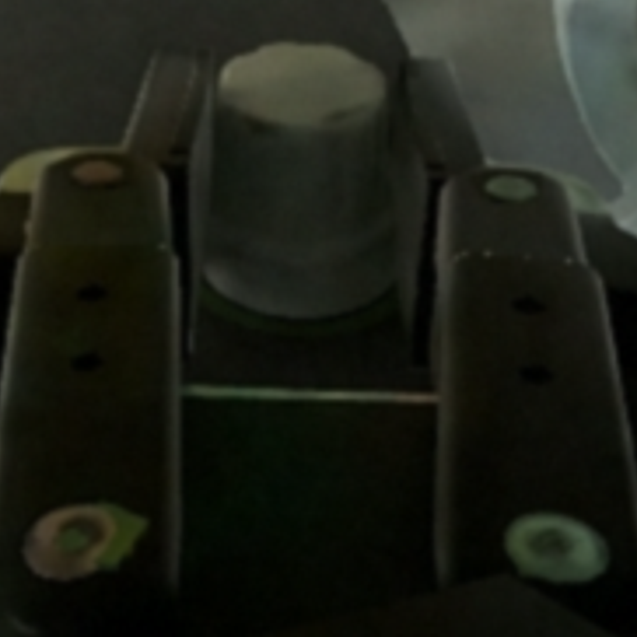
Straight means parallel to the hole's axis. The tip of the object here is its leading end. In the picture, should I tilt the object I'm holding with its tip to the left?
Yes

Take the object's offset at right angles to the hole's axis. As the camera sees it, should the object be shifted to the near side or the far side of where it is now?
the far side

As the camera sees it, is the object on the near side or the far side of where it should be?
the near side
